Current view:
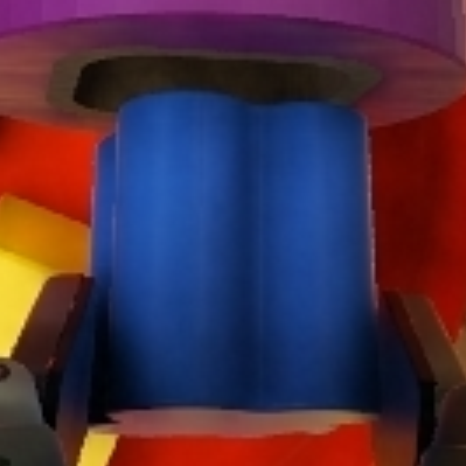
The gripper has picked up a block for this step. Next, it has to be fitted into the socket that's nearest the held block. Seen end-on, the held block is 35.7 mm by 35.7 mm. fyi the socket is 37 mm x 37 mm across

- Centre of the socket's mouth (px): [207, 90]
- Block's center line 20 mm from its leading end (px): [227, 272]
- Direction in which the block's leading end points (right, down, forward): [-0.02, -0.90, 0.44]
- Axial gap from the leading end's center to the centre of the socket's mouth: 5.1 mm
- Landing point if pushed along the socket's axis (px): [228, 100]
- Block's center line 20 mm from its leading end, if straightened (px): [226, 275]
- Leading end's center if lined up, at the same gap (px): [206, 125]

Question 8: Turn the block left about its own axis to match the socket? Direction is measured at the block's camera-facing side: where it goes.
Yes

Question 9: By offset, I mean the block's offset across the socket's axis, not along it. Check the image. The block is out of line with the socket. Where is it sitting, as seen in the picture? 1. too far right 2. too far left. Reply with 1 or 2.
1

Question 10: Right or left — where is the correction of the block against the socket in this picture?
Left

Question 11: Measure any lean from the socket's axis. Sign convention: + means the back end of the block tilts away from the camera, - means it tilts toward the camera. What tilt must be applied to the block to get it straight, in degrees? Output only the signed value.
+7

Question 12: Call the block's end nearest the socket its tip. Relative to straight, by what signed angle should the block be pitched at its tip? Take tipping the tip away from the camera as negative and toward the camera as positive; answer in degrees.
+7°

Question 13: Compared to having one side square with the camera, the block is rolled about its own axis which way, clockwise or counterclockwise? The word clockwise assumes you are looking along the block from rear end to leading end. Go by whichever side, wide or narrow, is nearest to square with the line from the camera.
Clockwise

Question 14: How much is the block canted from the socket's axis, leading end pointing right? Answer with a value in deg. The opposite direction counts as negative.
-1

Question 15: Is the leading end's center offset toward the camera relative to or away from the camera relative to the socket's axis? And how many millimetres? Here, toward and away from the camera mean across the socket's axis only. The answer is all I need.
6.3 mm away

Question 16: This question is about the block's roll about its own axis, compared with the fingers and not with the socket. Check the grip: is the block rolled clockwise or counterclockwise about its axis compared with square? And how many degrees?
15 degrees clockwise
